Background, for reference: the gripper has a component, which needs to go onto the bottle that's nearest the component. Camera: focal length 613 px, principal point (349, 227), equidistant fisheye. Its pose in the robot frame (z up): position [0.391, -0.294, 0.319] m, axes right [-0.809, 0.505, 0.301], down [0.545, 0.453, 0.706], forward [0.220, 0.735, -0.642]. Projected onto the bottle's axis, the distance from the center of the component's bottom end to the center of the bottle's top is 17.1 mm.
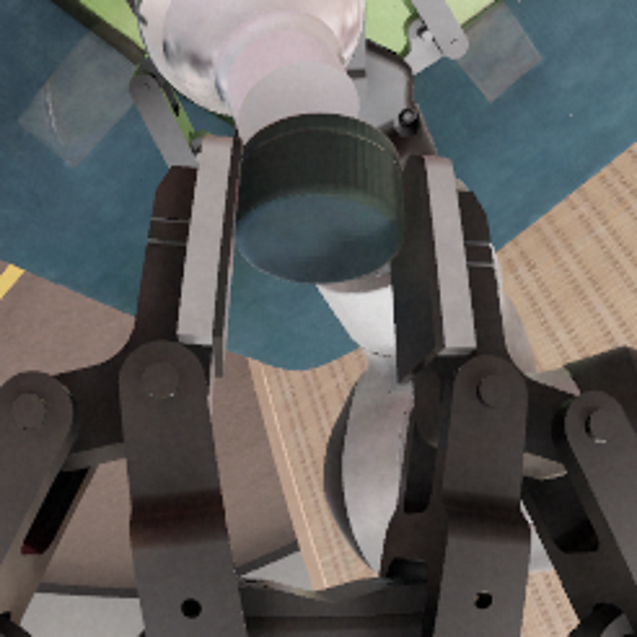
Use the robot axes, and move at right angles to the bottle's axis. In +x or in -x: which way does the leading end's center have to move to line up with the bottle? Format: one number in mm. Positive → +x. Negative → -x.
-0.5
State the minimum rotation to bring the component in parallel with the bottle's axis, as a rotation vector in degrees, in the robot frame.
[-2, -17, 0]
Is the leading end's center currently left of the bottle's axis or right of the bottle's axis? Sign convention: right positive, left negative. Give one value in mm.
-0.5
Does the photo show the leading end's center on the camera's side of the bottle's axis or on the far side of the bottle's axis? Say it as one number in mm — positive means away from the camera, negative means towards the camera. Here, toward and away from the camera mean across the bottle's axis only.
+0.2
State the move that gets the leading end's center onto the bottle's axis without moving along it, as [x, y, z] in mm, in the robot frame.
[-0.5, -0.1, 0.0]
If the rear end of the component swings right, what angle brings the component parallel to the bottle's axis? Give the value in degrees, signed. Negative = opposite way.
+17
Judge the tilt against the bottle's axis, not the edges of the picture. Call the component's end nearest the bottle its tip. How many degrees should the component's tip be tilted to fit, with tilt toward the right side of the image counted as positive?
-17°
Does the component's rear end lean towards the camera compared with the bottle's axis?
no
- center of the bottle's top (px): (299, 116)
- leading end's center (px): (318, 169)
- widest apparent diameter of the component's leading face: 163 px
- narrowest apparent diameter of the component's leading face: 106 px
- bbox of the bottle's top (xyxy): [237, 63, 358, 165]
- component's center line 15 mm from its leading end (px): (319, 233)
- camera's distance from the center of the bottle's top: 13.2 cm
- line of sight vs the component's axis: 50 degrees
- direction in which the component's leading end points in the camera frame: [-0.04, -0.82, 0.57]
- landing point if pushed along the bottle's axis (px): (297, 118)
